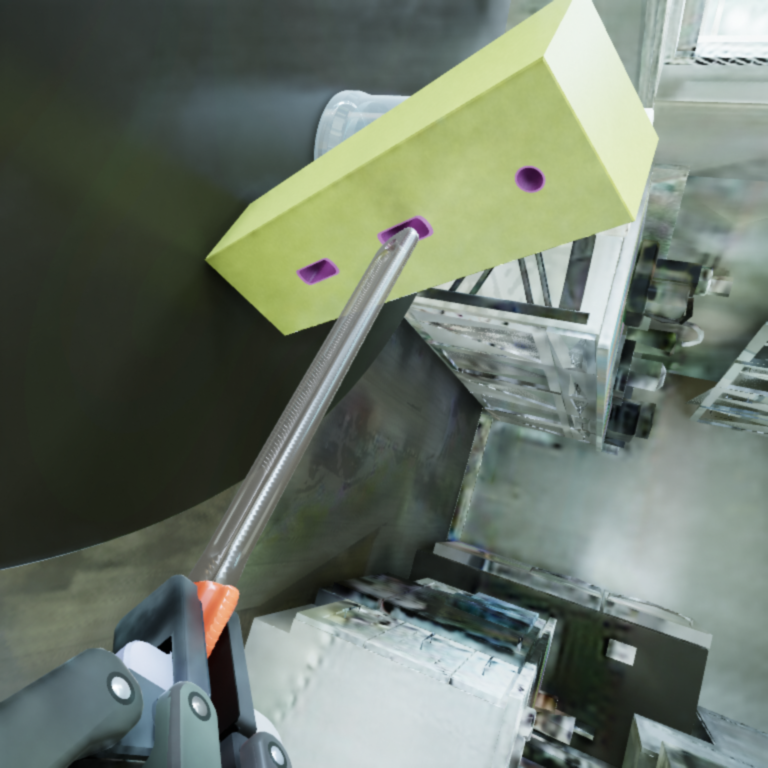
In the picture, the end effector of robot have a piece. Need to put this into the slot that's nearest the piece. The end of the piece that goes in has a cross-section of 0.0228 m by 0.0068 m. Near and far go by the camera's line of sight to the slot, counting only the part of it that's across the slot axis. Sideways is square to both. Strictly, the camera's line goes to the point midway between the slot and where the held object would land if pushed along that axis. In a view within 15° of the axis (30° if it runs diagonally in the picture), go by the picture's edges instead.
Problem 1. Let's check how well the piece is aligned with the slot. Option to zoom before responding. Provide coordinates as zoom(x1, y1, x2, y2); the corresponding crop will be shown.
zoom(270, 180, 490, 400)
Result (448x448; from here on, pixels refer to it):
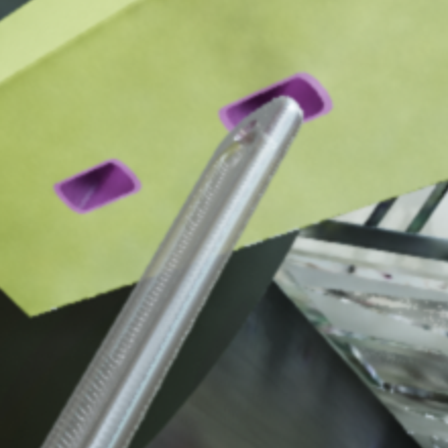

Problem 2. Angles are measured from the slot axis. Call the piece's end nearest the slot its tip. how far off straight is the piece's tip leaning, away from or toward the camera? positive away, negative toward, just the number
+10°

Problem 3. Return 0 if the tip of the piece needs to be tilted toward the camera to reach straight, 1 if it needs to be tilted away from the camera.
0

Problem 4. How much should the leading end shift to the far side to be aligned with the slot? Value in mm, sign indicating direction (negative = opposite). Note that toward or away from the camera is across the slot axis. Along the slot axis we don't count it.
0.5

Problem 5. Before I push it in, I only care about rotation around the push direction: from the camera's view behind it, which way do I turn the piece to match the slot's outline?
Clockwise

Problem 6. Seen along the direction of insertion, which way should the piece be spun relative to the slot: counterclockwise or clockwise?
It should be spun clockwise.
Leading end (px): [271, 114]
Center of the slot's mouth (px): [274, 110]
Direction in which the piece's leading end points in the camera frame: [0.33, -0.69, 0.64]
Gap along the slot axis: 2.1 mm
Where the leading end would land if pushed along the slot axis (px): [275, 108]
